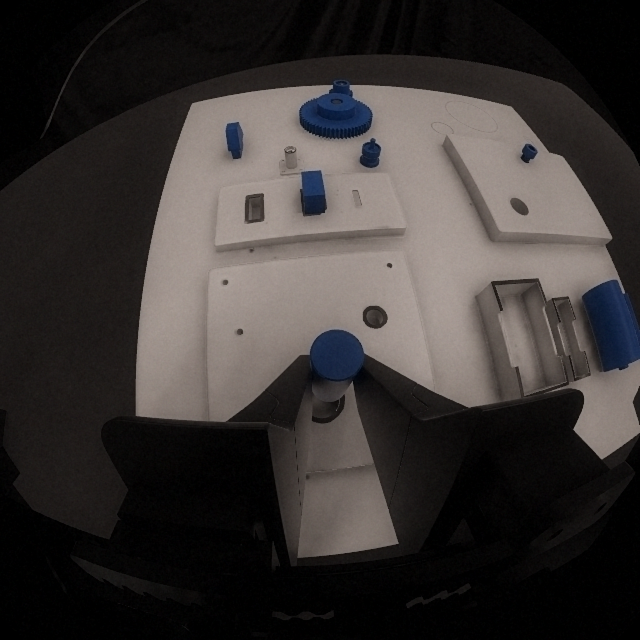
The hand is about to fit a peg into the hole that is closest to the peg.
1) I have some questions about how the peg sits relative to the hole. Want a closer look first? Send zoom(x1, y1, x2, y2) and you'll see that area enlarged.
zoom(280, 320, 400, 440)
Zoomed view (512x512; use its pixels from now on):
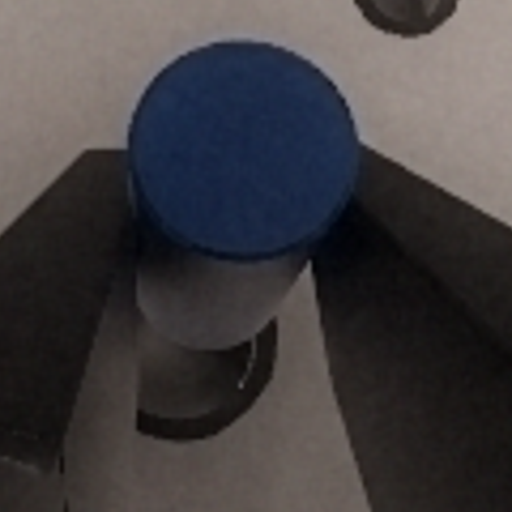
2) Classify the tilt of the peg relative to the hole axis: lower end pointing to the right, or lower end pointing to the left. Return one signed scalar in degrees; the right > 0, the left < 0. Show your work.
Lower end at (208, 275)
30 mm back along its center line: (225, 211)
If it were straight, that would be at (220, 226)
The difference has a component of 5.4 px to the right
At about 11.99 px/mm, that's 5.4 / 11.99 = 0.5 mm
Its upper end leans asin(0.5 / 30) = 1° that way, so its lower end points to the left
Answer: -1
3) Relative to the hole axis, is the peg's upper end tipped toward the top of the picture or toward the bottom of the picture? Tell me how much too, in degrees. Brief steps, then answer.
Lower end at (208, 275)
30 mm back along its center line: (225, 211)
If it were straight, that would be at (220, 226)
The difference has a component of 15.3 px toward the top of the picture
At about 11.76 px/mm, that's 15.3 / 11.76 = 1.3 mm
Its upper end leans asin(1.3 / 30) = 2° that way, so its lower end points toward the bottom of the picture
Answer: Up, 2°
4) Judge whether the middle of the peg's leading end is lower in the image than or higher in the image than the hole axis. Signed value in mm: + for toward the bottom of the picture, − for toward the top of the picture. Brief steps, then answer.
Lower end at (208, 275), hole at (177, 341)
Gap along the axis ≈ 5.2 mm
Pushed straight in, it lands at (207, 281)
Its miss has a component of 59.2 px toward the top of the picture
Scale that way ≈ 9.01 px/mm
Offset = 59.2 / 9.01 = 6.6 mm
Answer: -6.6
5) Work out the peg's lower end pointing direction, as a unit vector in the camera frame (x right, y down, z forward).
[-0.02, 0.38, 0.92]
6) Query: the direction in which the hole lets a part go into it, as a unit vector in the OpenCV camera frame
[0.00, 0.34, 0.94]
